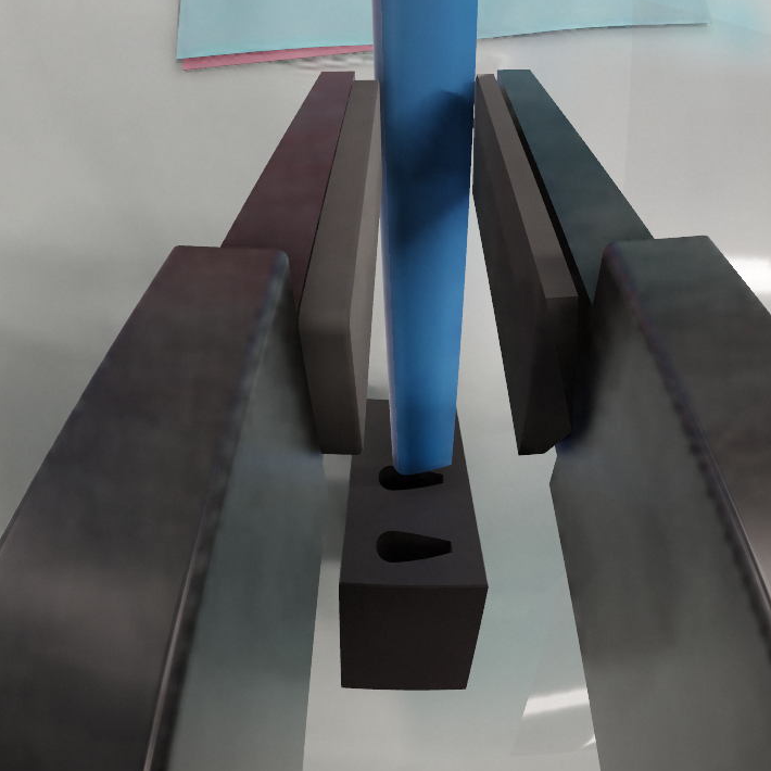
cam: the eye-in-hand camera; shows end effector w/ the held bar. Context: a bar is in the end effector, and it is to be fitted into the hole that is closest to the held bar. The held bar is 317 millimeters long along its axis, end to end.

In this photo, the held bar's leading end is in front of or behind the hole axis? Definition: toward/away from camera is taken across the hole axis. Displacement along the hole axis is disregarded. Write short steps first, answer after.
Leading end at [422, 460], hole at [410, 478]
Gap along the axis ≈ 6.9 mm
Pushed straight in, it lands at [420, 482]
Its miss has a component of 4.0 px toward the viewer
Scale that way ≈ 2.6 px/mm
Offset = 4.0 / 2.6 = 1.5 mm
=> In front
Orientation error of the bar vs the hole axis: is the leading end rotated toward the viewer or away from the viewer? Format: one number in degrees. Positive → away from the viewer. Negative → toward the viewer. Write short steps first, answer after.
If it were straight, the bar would be seen about 52° from end-on
It's seen about 30° from end-on
Its back end leans 52 - 30 = 22° toward the viewer, so its leading end points away from the viewer
=> 22
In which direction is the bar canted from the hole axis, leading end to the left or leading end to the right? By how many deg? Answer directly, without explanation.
Right, 2 deg
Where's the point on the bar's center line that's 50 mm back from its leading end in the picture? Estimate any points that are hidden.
[423, 311]
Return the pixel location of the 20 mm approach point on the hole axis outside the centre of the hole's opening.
[415, 409]
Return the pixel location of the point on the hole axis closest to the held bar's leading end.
[412, 456]
